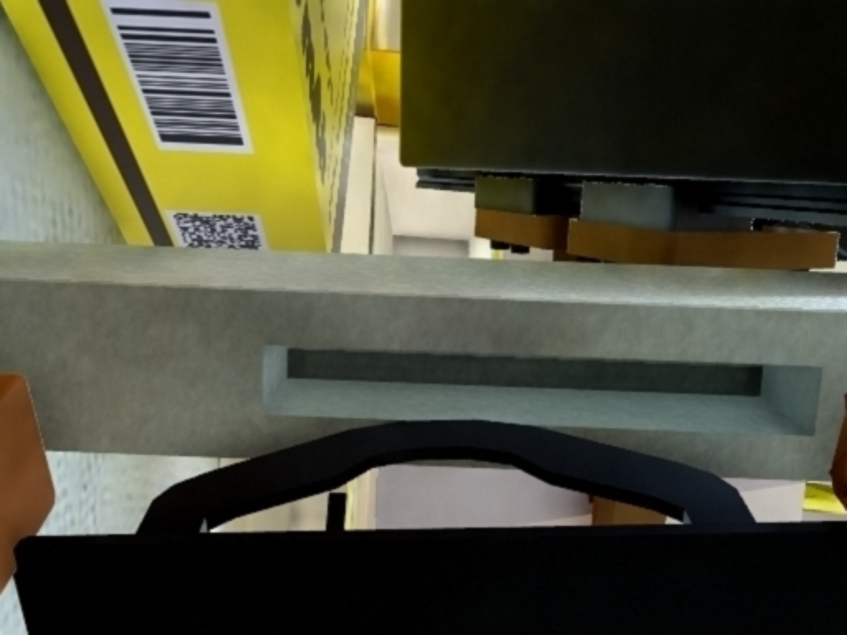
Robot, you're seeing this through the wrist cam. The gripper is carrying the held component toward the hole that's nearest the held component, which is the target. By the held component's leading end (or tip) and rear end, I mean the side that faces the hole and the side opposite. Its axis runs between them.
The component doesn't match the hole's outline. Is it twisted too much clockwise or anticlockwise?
anticlockwise
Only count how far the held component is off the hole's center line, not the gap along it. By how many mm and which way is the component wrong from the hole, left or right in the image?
10 mm left
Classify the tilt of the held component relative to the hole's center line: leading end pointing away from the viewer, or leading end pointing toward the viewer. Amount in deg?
Toward, 12°
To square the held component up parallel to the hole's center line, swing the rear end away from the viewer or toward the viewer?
Toward
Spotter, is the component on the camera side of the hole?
No
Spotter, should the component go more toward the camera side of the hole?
Yes
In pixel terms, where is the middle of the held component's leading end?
(441, 426)
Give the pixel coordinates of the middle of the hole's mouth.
(540, 390)
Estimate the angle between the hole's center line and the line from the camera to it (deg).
17°
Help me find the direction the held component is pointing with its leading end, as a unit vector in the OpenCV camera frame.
[0.00, -0.38, 0.92]
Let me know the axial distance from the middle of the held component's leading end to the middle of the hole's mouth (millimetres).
1 mm
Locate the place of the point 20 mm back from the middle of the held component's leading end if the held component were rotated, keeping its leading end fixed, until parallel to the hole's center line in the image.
(443, 505)
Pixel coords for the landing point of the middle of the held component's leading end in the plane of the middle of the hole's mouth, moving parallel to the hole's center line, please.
(441, 422)
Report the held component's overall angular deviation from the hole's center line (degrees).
12°
